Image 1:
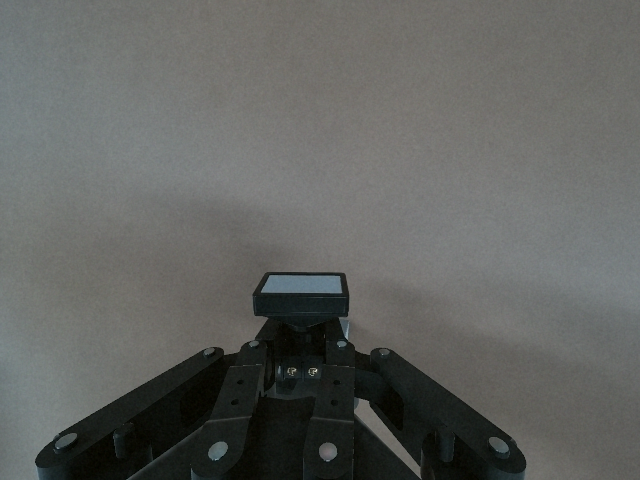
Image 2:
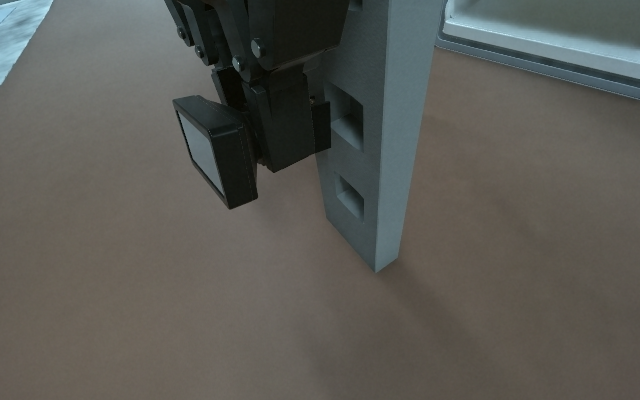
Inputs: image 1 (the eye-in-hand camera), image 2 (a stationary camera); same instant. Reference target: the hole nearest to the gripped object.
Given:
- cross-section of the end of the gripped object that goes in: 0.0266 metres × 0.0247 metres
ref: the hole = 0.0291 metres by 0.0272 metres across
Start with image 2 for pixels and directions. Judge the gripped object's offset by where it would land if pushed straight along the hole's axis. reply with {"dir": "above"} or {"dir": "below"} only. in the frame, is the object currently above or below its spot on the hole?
{"dir": "above"}
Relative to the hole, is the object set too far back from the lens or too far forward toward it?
Too far back from the lens, 17.7 mm.
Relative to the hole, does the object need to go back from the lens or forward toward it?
Forward toward the lens, 17.7 mm.
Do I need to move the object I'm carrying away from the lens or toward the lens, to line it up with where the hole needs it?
I need to move it toward the lens.
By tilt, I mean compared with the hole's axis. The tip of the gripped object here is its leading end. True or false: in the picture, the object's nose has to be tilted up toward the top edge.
True
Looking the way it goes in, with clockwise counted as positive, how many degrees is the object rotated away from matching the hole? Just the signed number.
-11
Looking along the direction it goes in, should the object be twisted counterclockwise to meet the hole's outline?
No.
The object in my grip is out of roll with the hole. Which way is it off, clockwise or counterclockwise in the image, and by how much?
Counterclockwise, by 11°.
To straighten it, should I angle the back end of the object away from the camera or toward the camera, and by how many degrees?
Away from the camera, 10 degrees
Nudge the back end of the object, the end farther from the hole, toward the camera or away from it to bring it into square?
Away from it
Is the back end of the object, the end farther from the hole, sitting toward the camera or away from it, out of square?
Toward the camera
